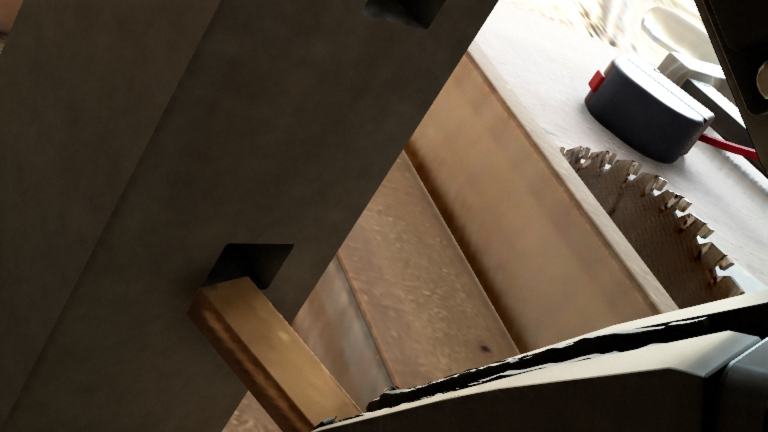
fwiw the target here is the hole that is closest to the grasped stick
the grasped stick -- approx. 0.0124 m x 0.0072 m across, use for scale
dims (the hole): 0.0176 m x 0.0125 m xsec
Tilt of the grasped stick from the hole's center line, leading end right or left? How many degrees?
Left, 5°
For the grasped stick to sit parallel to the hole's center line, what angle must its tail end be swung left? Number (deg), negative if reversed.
+5
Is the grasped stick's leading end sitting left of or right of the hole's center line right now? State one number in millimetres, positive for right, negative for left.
-7.8
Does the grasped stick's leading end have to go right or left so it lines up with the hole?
Right
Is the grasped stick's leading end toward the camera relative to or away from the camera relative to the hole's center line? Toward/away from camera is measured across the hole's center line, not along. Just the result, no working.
Toward
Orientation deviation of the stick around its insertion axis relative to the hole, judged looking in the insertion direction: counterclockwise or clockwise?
counterclockwise
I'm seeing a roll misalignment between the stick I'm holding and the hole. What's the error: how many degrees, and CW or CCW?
8° CCW
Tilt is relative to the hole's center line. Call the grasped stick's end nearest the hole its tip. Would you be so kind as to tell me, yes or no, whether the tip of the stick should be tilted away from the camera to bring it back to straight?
Yes
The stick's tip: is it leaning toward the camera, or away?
toward
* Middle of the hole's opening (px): [247, 267]
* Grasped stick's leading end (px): [215, 292]
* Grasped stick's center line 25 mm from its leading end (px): [295, 387]
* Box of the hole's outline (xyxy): [198, 243, 295, 291]
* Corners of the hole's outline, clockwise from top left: [226, 243], [295, 244], [267, 289], [198, 291]
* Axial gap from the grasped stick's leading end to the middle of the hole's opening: 2.7 mm
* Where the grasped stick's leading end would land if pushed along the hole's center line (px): [209, 283]
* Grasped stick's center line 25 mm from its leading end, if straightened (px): [280, 389]
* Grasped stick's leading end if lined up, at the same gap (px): [254, 276]
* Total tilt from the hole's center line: 10°
